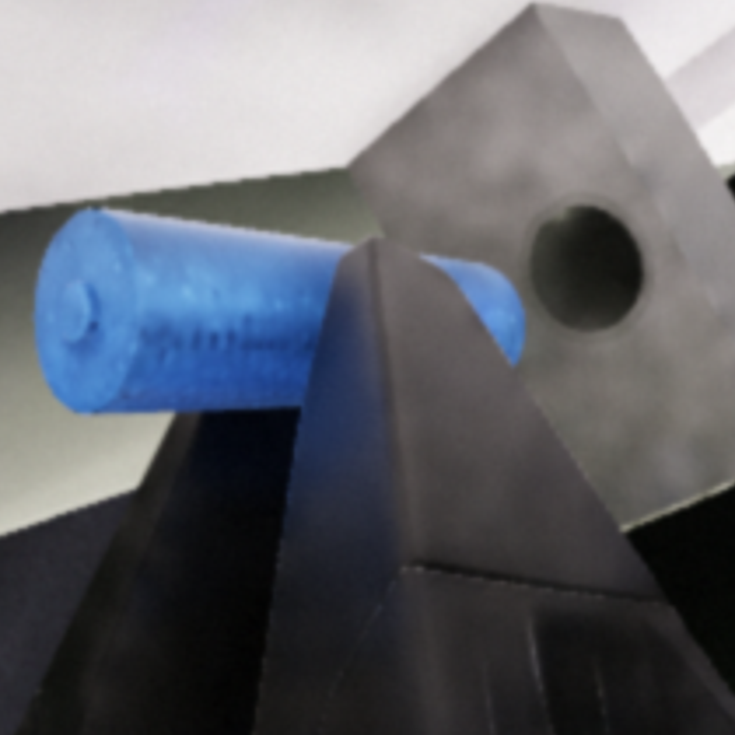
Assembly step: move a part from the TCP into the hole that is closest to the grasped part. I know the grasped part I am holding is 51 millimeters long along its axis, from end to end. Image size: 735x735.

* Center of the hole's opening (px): (584, 269)
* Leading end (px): (471, 329)
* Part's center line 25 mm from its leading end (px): (318, 323)
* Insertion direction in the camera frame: [0.64, -0.15, 0.76]
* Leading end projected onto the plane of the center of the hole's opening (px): (563, 293)
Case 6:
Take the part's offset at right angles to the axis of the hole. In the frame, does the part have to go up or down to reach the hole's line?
It has to go up in the frame.
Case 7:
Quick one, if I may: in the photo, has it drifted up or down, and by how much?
Down, 2.0 mm
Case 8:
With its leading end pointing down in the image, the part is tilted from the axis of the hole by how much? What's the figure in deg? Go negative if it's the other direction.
12
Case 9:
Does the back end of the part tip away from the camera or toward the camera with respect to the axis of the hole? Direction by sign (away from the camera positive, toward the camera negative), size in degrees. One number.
-5
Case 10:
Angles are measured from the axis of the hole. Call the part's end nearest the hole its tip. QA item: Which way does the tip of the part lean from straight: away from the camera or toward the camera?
The tip leans 5° away from the camera.
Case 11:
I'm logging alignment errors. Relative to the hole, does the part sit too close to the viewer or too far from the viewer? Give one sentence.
It sits too far from the viewer.
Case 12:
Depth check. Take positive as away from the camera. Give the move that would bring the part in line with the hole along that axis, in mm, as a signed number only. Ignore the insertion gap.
-4.1
